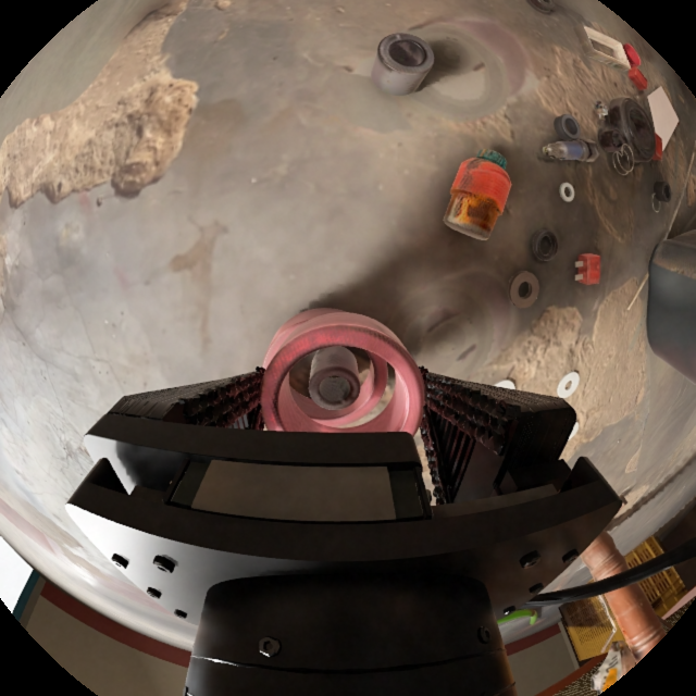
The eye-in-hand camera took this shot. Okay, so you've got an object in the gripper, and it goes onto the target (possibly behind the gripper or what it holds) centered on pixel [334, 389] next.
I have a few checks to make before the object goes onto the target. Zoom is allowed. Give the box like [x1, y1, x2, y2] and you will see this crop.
[230, 240, 430, 440]
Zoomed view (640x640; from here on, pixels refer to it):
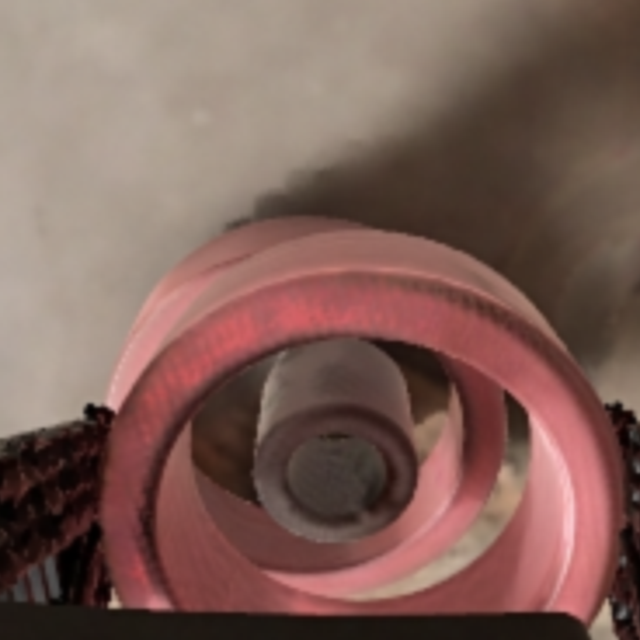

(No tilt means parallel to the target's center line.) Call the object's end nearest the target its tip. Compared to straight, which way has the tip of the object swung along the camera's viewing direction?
Away from the camera

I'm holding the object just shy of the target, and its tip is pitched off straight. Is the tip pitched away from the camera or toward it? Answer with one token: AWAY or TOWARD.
AWAY

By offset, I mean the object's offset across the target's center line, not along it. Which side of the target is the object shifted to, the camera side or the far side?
The camera side, 9.7 mm.

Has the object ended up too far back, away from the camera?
No

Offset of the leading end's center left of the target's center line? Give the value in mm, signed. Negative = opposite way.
-4.1

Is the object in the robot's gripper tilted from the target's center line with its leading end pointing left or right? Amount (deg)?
right, 1.1°

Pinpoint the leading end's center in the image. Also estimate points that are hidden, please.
[360, 451]

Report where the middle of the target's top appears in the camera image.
[336, 477]

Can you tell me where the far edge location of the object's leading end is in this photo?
[365, 637]

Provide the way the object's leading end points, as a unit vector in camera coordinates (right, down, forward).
[-0.03, -0.29, 0.96]

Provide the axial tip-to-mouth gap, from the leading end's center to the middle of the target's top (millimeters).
8.1 mm

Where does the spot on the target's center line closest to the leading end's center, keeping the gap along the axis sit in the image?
[337, 504]

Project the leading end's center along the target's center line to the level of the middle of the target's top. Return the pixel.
[359, 426]
